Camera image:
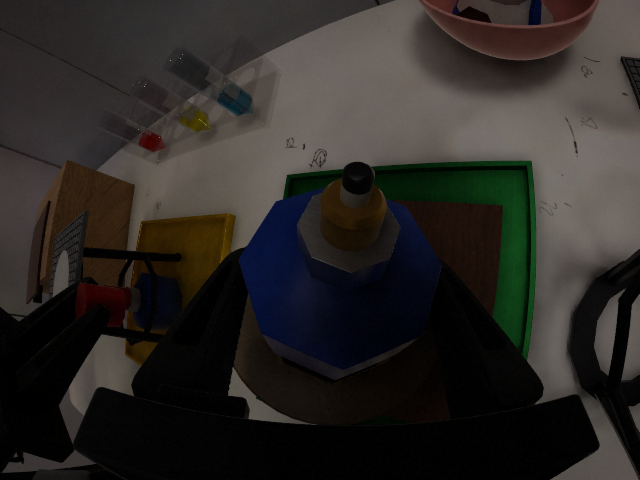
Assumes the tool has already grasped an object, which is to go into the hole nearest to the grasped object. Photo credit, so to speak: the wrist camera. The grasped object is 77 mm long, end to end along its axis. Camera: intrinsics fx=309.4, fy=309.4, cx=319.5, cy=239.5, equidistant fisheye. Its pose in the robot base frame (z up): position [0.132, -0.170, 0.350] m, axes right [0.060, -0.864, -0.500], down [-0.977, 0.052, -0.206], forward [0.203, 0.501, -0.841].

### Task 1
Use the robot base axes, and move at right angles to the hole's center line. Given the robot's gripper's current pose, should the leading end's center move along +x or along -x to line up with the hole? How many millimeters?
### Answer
0.6 mm -x

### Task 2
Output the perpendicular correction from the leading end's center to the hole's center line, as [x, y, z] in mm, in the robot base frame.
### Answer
[-0.6, 0.0, 0.2]

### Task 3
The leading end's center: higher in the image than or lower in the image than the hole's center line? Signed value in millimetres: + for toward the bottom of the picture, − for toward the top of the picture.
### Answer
-0.7

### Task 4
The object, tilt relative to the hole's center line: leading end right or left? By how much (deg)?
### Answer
1° left

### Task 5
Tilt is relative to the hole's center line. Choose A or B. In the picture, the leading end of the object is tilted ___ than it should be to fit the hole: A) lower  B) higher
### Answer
A

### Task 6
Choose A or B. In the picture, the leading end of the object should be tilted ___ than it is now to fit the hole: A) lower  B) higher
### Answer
B

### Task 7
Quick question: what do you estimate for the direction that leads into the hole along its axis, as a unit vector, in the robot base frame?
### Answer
[-0.26, 0.47, -0.84]

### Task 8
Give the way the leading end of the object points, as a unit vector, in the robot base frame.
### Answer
[-0.33, 0.47, -0.82]
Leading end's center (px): [336, 298]
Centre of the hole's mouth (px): [334, 308]
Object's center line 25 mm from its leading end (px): [340, 274]
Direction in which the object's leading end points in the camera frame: [-0.02, 0.51, 0.86]
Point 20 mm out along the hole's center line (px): [336, 296]
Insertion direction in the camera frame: [0.00, 0.45, 0.89]

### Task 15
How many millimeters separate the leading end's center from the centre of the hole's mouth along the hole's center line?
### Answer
Can't tell exactly from nearly end-on: about 12 to 27 mm. A side view would help.
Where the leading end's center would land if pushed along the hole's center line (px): [334, 307]
